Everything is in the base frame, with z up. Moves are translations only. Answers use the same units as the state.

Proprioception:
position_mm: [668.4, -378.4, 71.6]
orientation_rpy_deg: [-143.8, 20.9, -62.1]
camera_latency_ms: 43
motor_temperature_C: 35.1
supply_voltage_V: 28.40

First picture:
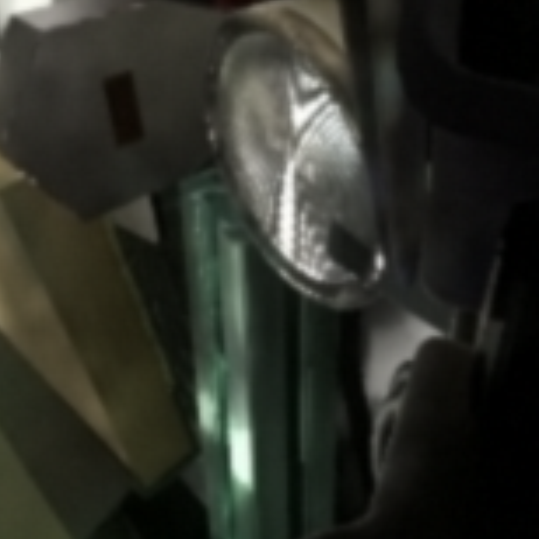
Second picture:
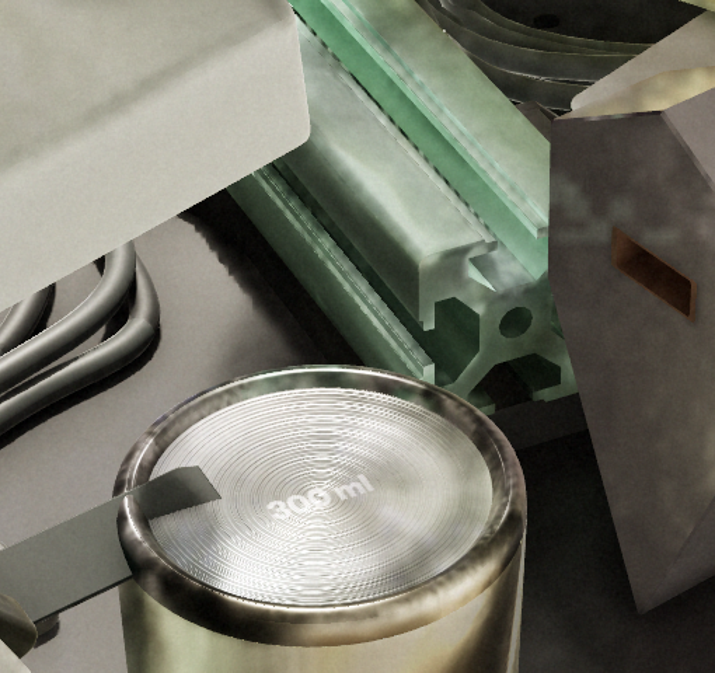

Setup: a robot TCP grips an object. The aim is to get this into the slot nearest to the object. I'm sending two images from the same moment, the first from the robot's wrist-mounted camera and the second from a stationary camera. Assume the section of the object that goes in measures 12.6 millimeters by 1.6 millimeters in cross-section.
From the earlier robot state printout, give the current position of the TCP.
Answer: [668.4, -378.4, 71.6]
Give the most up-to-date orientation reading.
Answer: [-143.8, 20.9, -62.1]
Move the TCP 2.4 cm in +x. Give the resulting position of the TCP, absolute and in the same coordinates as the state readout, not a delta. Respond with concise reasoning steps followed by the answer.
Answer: Now at [668.4, -378.4, 71.6]
Move by [24.0, 0.0, 0.0]
x: 668.4 + 24.0 = 692.4
y: -378.4 + 0.0 = -378.4
z: 71.6 + 0.0 = 71.6
Answer: [692.4, -378.4, 71.6]
